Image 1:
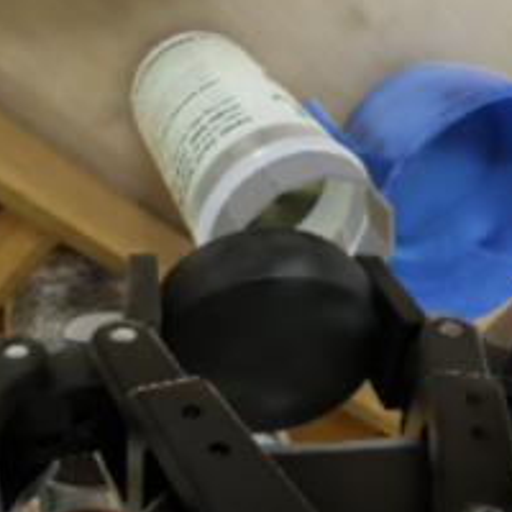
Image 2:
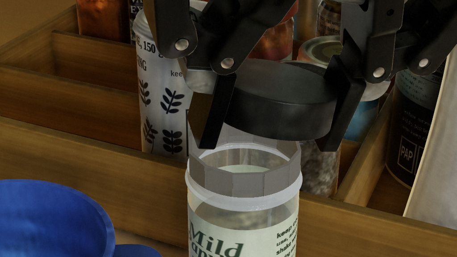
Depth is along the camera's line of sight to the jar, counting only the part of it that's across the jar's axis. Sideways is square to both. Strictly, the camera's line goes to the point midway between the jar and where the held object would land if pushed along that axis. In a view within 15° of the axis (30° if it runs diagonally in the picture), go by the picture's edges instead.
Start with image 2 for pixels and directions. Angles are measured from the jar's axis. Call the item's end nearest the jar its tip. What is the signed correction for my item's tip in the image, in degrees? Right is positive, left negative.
9°

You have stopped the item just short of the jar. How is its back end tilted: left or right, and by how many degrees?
Right, 9°

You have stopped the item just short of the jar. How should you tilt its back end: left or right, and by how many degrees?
Left, 9°

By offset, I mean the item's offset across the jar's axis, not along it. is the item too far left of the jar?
no

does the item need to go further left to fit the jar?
yes

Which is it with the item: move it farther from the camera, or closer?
Move it closer to the camera, 14.9 mm.

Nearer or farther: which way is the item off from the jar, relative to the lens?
Farther

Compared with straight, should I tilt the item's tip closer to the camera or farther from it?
Farther from the camera.
